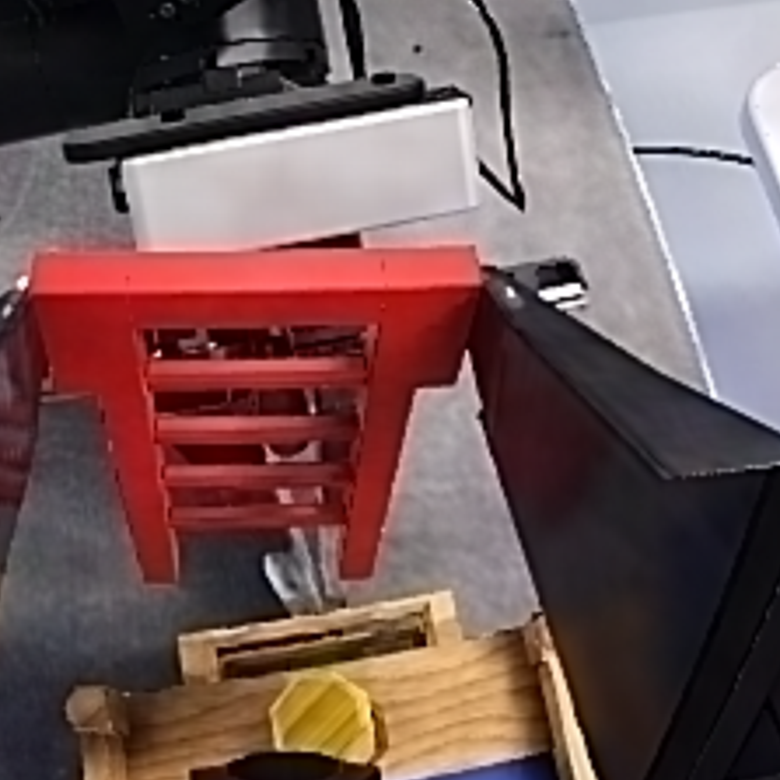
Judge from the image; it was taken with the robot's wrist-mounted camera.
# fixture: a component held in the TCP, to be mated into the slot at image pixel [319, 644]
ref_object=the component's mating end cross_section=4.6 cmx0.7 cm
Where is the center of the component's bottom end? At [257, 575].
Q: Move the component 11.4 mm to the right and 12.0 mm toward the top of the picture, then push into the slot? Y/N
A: No. That move goes the wrong way. Swing the component's upper end 6 degrees to the left and 10 degrees toward the bottom of the picture, pivoting on its lower end. Turn it 6 degrees anticlockwise, as seen from its upper end. Move the component 11.4 mm to the right and 12.0 mm toward the bottom of the picture. Then guide it straight in.
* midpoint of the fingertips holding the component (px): [256, 316]
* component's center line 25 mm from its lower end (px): [257, 525]
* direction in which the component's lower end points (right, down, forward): [-0.01, 0.71, 0.71]
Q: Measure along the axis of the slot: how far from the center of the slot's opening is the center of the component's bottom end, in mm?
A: Hard to tell when looking along the axis: probably 8 to 33 mm. A look from the side would settle it.
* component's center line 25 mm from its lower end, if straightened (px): [243, 548]
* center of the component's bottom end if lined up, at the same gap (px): [313, 631]
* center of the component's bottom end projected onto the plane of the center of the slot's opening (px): [267, 593]
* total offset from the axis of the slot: 16.6 mm
